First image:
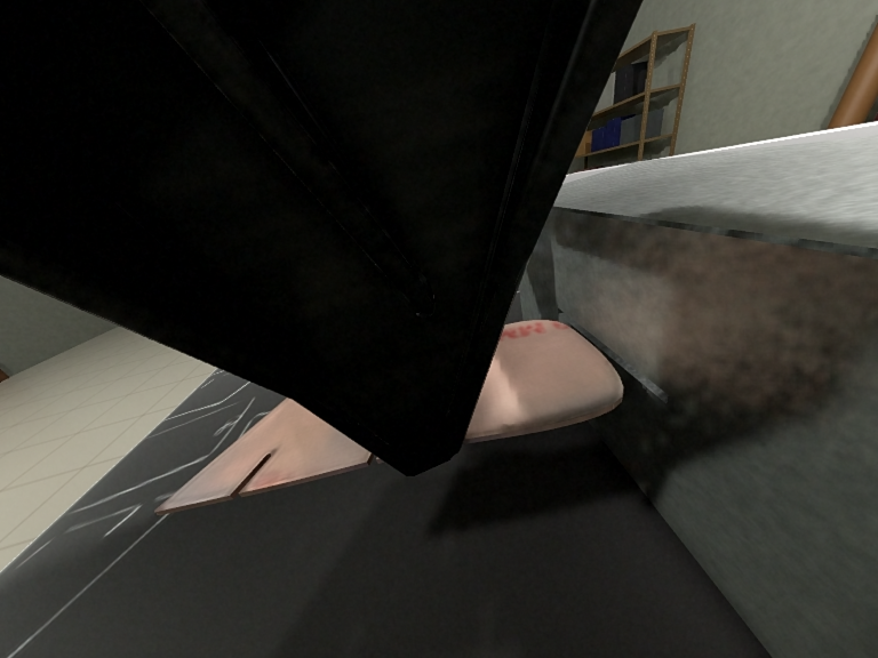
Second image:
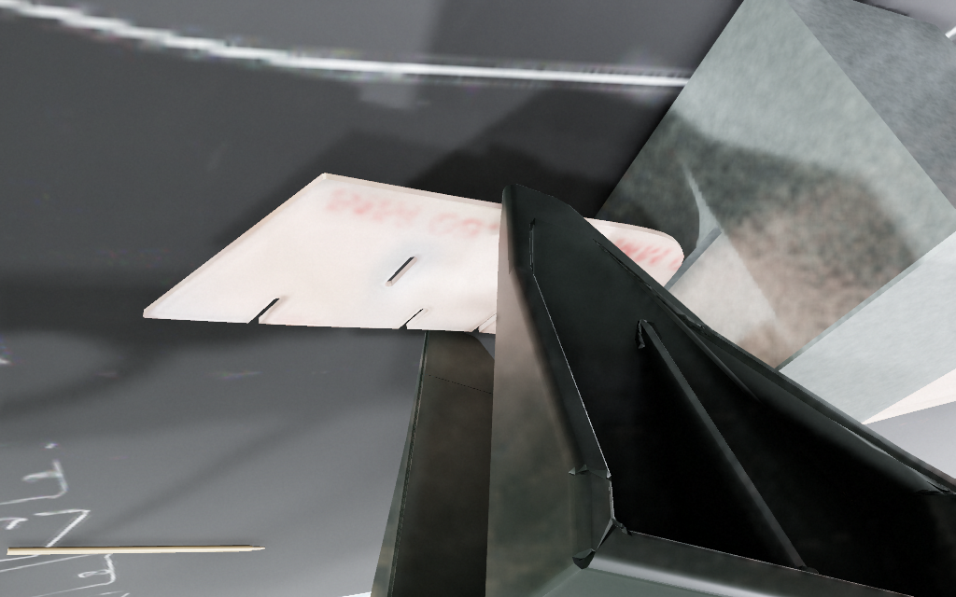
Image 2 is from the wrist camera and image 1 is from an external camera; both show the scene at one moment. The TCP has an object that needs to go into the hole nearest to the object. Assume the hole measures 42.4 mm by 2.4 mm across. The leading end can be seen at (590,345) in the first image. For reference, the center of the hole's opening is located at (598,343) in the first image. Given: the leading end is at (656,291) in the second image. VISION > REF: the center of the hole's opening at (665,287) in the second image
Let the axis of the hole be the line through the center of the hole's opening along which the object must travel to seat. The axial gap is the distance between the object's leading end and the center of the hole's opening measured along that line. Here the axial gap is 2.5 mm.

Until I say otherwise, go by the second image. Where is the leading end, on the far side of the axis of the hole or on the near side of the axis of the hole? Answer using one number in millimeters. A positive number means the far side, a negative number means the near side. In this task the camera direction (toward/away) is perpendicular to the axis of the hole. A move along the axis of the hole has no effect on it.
0.0
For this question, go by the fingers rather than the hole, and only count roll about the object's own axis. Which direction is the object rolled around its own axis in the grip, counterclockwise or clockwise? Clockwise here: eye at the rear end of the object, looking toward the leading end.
clockwise
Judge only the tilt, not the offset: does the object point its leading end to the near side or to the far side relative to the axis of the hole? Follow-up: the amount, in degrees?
0°
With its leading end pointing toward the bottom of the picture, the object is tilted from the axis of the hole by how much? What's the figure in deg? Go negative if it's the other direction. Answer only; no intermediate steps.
0
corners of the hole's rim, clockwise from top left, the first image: (557,307), (668,395), (666,403), (558,313)
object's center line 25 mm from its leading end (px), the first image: (497,371)
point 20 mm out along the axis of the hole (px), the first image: (524,364)
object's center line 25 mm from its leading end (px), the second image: (564,286)
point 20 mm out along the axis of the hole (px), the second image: (593,284)
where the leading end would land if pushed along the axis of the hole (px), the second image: (665,291)
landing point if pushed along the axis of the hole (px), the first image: (599,342)
